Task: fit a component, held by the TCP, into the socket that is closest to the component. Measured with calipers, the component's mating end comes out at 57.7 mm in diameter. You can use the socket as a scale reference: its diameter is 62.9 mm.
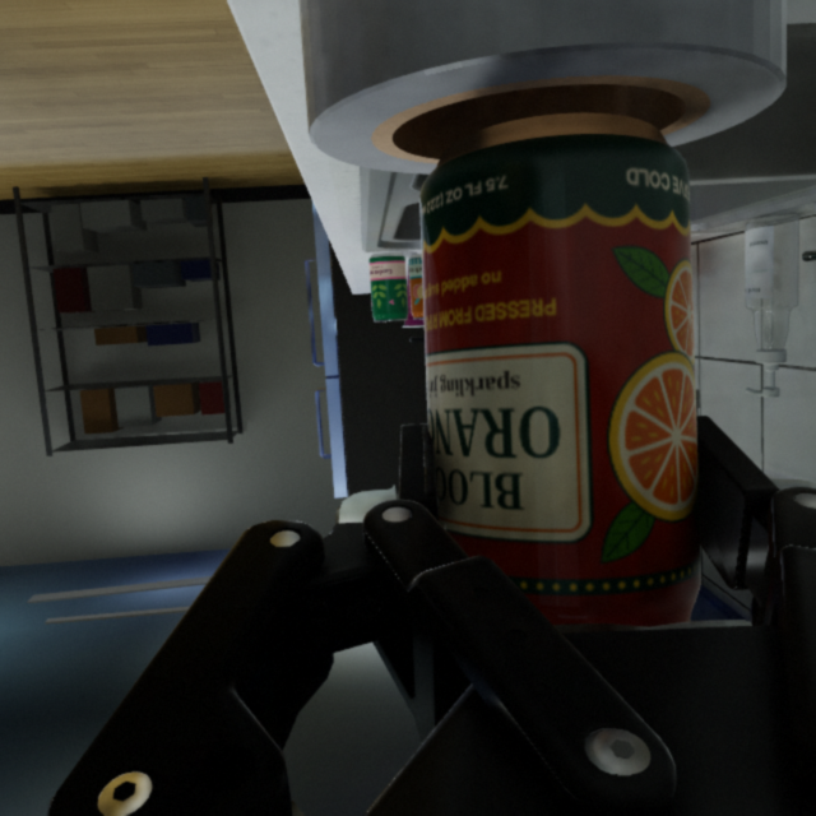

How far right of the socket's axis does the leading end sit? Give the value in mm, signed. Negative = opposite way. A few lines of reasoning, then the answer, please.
Leading end at [548, 153], socket at [534, 130]
Gap along the axis ≈ 5.4 mm
Pushed straight in, it lands at [547, 128]
Its miss has a component of 13.5 px right
Scale that way ≈ 4.62 px/mm
Offset = 13.5 / 4.62 = 2.9 mm
Answer: 2.9

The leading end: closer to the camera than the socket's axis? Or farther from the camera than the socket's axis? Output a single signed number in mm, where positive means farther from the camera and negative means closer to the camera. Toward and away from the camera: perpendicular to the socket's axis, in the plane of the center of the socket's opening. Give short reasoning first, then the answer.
Leading end at [548, 153], socket at [534, 130]
Gap along the axis ≈ 5.4 mm
Pushed straight in, it lands at [547, 128]
Its miss has a component of 0.0 px closer to the camera
Scale that way ≈ 1.08 px/mm
Offset = 0.0 / 1.08 = 0.0 mm
Answer: 0.0

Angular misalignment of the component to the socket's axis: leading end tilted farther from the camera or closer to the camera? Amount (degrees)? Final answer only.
farther, 7 degrees
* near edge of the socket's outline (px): [530, 88]
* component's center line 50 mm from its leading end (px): [555, 379]
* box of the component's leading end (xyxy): [438, 109, 665, 186]
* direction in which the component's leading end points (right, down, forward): [-0.04, -1.00, -0.01]
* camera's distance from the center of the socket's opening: 17.3 cm
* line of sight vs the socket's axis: 77 degrees
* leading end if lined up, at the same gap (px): [534, 155]
